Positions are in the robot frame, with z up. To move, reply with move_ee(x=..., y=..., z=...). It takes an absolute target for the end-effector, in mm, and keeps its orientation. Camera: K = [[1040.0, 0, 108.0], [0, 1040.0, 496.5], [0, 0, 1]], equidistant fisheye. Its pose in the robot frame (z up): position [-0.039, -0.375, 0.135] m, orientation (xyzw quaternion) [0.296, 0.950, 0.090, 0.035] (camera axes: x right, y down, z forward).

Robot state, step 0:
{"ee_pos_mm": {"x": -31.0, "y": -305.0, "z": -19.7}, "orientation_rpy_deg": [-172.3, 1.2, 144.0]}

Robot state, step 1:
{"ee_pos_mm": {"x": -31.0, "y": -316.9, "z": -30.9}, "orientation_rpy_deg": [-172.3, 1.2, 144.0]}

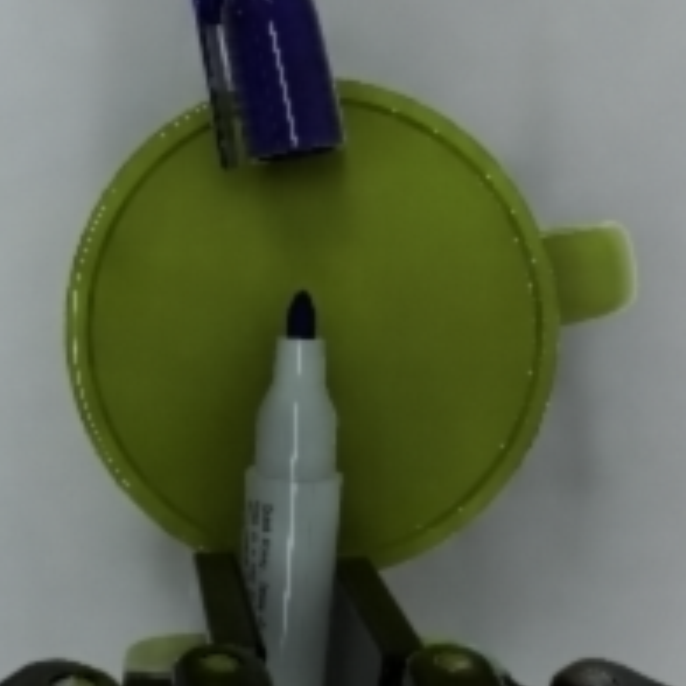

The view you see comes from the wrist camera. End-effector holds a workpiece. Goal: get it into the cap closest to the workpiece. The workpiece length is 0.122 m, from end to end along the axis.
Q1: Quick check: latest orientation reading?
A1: [-172.3, 1.2, 144.0]

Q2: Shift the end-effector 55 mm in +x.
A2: move_ee(x=24.0, y=-316.9, z=-30.9)
